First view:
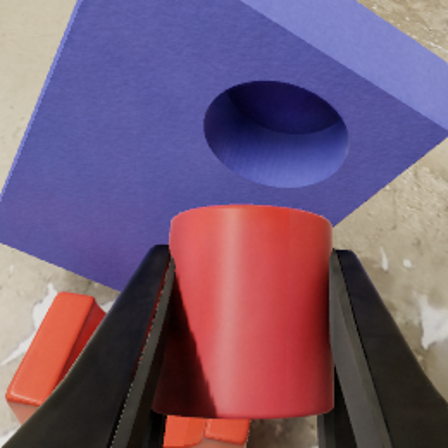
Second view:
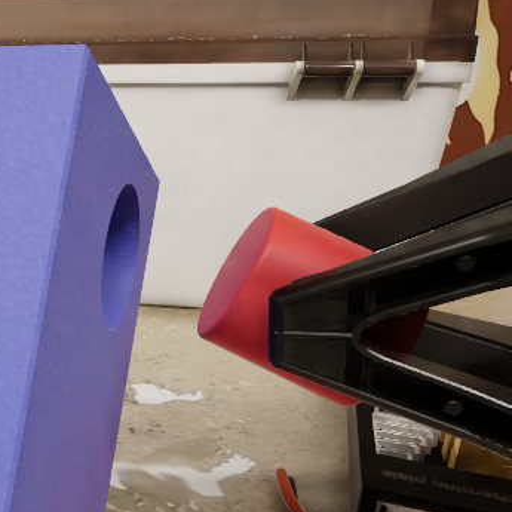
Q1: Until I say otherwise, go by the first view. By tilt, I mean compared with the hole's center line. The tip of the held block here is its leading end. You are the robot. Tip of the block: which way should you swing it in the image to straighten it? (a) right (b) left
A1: a
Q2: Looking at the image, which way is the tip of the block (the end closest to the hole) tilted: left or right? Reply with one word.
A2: left
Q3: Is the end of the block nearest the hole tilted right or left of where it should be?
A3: left
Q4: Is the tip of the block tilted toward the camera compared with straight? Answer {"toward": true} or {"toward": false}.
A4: {"toward": true}
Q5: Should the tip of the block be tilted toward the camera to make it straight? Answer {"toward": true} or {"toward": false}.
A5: {"toward": false}
